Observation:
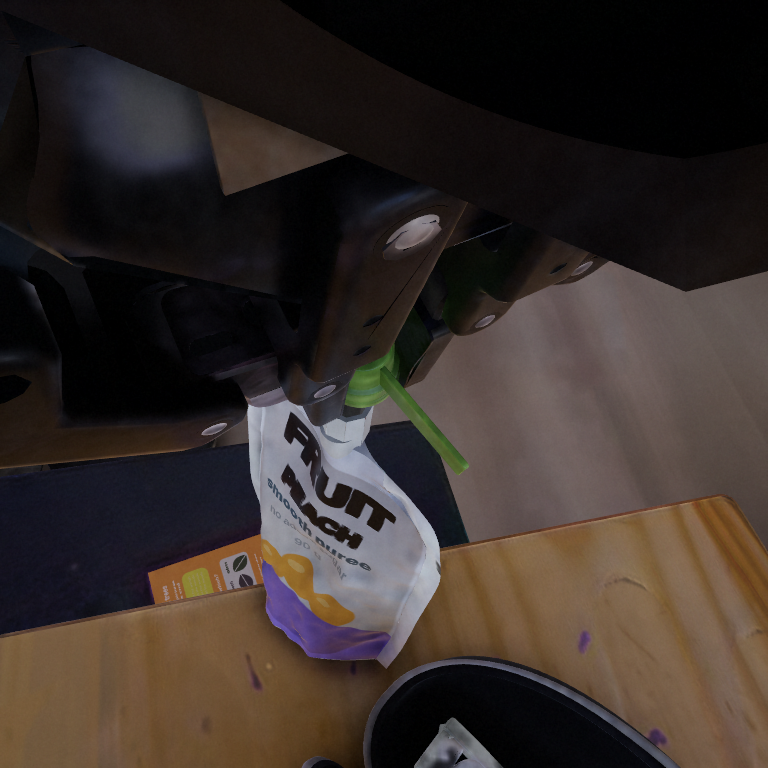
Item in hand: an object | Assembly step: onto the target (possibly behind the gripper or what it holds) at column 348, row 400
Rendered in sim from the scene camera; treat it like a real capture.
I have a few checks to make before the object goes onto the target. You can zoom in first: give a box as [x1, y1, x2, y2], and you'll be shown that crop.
[280, 290, 430, 440]
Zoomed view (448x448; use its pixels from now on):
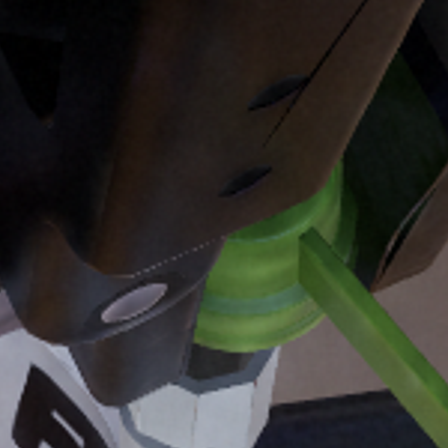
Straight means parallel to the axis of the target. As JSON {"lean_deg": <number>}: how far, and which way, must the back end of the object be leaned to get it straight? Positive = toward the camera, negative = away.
{"lean_deg": -23}
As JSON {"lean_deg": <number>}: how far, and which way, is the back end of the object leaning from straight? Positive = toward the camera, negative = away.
{"lean_deg": 23}
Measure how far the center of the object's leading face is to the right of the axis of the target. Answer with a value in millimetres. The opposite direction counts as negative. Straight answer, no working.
1.9
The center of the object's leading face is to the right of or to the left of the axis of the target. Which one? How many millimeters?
right, 1.9 mm
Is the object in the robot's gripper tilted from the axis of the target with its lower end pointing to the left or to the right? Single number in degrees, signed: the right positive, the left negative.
2
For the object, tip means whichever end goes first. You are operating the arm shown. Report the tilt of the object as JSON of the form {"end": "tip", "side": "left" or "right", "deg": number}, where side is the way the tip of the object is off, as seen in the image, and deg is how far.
{"end": "tip", "side": "right", "deg": 2}
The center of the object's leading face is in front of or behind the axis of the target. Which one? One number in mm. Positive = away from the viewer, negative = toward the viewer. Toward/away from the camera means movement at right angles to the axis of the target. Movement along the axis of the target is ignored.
2.3
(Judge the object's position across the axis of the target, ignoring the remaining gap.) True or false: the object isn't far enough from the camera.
False
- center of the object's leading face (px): [240, 239]
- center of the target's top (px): [203, 330]
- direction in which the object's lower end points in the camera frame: [-0.04, 0.27, 0.96]
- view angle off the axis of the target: 37 degrees
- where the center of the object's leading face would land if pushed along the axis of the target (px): [229, 310]
